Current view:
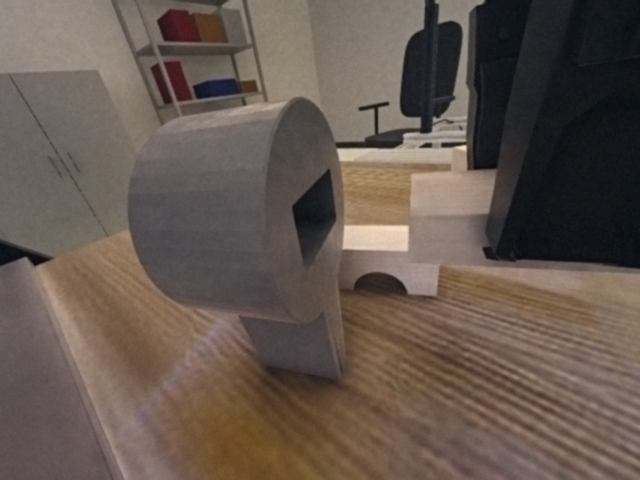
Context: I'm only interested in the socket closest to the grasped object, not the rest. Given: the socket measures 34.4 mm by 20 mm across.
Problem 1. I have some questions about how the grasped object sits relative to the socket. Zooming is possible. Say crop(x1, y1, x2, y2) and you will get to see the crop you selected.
crop(240, 170, 520, 450)
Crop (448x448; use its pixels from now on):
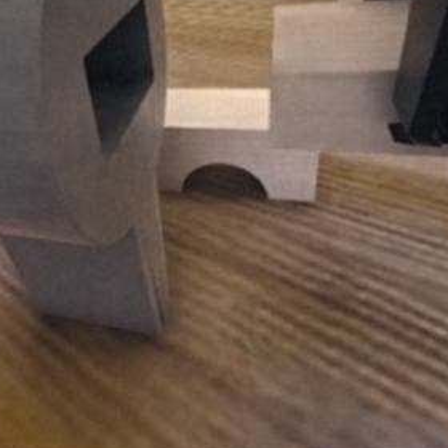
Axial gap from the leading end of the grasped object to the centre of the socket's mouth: 26.4 mm
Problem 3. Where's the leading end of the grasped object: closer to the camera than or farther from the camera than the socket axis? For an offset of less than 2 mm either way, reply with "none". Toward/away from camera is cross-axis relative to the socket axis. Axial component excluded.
Farther
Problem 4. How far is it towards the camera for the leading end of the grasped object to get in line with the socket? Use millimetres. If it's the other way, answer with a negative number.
5.0
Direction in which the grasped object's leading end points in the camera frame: [-0.94, -0.02, 0.33]
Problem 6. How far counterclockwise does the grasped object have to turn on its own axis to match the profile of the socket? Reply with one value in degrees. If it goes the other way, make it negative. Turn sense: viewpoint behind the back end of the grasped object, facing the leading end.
-2.7
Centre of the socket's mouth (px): x=126, y=71
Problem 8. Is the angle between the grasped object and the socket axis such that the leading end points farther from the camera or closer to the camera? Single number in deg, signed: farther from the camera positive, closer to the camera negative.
0.2
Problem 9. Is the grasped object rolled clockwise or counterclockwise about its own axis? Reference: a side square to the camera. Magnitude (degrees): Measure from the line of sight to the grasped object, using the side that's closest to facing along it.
Counterclockwise, 27.1 degrees
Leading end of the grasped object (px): x=271, y=70
